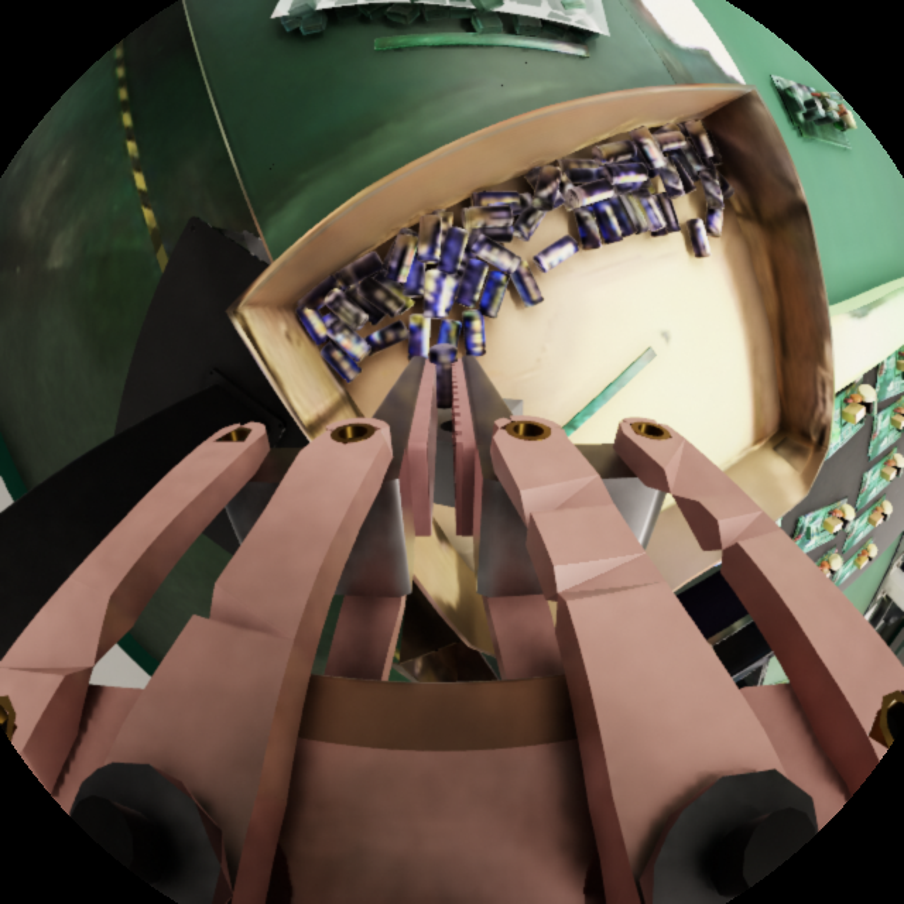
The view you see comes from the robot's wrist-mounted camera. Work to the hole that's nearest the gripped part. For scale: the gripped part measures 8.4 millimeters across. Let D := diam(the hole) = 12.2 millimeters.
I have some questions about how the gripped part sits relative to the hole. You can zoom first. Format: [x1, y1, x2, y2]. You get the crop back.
[380, 290, 540, 450]
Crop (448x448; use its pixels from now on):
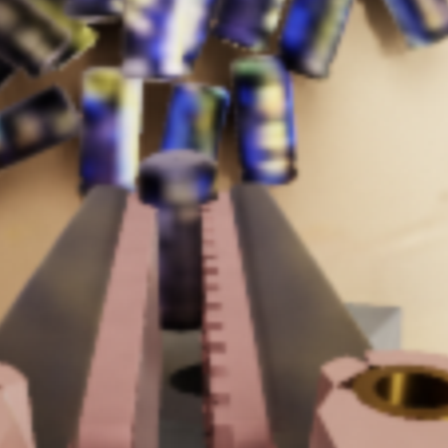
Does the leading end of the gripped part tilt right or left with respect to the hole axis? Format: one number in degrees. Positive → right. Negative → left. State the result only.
-2
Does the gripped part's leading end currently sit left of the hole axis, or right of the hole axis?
left
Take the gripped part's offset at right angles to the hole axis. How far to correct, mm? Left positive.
-4 mm
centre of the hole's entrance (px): (222, 377)
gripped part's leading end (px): (182, 318)
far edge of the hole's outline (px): (220, 360)
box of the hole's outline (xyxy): [168, 360, 276, 396]
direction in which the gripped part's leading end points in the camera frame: [0.02, 0.83, 0.56]
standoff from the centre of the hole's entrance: 7 mm
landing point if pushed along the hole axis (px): (186, 379)
